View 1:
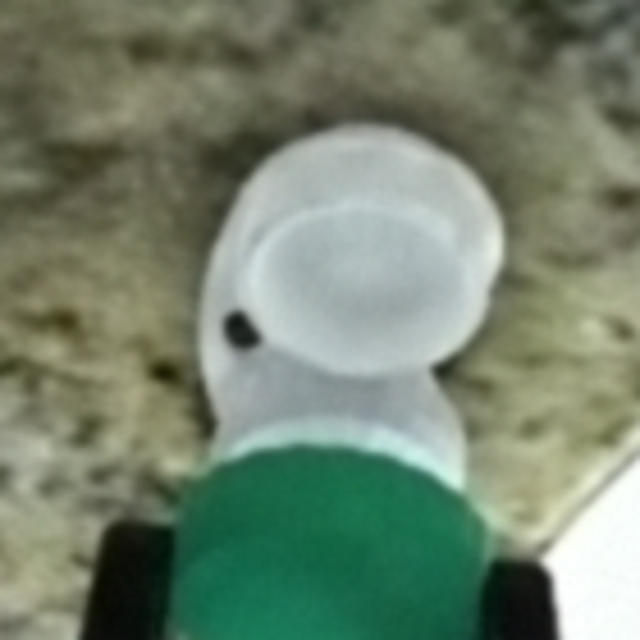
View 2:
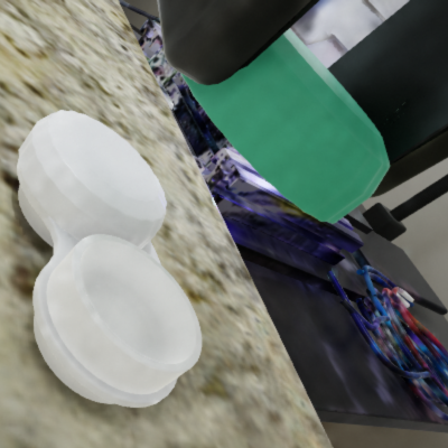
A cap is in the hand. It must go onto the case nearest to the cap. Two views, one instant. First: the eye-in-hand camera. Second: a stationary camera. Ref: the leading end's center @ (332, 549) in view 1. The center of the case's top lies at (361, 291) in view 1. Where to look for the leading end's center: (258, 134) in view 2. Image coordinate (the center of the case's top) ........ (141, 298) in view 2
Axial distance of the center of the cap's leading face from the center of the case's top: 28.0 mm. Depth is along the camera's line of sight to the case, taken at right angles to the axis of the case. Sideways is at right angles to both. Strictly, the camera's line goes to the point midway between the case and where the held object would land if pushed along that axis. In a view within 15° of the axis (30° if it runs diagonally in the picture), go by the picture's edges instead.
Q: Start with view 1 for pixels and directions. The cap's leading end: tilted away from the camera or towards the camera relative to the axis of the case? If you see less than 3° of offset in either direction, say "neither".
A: neither

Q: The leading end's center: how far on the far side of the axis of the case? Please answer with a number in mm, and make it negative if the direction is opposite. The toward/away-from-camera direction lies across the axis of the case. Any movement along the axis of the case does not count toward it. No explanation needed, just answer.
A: +8

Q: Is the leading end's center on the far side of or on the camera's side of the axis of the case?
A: far side

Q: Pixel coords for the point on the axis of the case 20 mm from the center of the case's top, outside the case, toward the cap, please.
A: (345, 432)

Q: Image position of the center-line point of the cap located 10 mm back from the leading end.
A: (321, 635)

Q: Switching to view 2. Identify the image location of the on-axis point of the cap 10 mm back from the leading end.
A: (321, 74)

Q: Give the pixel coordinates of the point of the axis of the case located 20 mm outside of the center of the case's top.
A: (235, 214)

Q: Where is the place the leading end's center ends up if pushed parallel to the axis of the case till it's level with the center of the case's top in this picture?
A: (130, 260)

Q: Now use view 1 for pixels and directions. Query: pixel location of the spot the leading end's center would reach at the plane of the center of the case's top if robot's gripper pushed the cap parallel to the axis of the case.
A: (355, 345)
